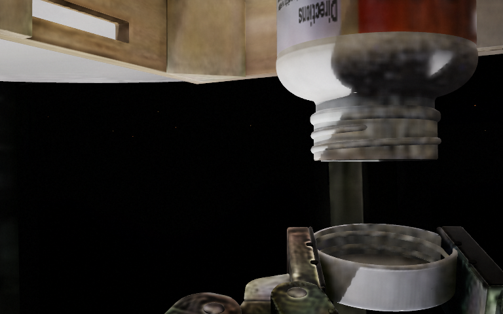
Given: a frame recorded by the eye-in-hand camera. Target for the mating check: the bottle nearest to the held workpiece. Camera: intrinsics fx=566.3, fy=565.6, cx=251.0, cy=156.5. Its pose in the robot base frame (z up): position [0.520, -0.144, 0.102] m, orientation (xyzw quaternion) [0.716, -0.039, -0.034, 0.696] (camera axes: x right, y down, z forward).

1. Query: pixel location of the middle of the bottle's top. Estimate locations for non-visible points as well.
(374, 160)
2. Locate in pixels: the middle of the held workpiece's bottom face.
(380, 242)
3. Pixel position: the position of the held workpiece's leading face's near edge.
(380, 266)
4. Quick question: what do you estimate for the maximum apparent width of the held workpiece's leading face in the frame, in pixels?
151
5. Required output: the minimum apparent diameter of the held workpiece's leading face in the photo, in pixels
43
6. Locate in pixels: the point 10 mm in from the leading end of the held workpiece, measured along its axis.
(379, 277)
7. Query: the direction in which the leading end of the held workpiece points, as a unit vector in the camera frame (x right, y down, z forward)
[-0.01, -0.99, -0.15]
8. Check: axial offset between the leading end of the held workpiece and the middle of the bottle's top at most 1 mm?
No
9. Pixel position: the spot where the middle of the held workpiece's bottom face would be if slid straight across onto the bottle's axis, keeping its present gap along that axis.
(375, 239)
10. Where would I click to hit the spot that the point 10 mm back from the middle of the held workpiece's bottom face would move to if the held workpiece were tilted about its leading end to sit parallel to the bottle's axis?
(381, 279)
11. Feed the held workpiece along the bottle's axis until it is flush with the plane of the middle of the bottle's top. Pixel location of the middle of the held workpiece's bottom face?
(379, 159)
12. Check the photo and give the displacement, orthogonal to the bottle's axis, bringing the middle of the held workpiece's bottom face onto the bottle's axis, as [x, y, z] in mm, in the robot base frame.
[-0.6, -7.3, 0.0]
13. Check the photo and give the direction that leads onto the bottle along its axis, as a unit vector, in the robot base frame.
[0.00, 0.00, -1.00]
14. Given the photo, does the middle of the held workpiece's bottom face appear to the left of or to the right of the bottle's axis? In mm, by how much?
1 mm right
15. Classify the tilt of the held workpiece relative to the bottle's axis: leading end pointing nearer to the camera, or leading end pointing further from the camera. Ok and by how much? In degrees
10° nearer
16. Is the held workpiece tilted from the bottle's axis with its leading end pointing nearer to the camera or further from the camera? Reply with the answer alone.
Nearer
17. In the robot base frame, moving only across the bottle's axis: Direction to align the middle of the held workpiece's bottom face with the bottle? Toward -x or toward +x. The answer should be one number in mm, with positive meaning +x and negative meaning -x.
-1
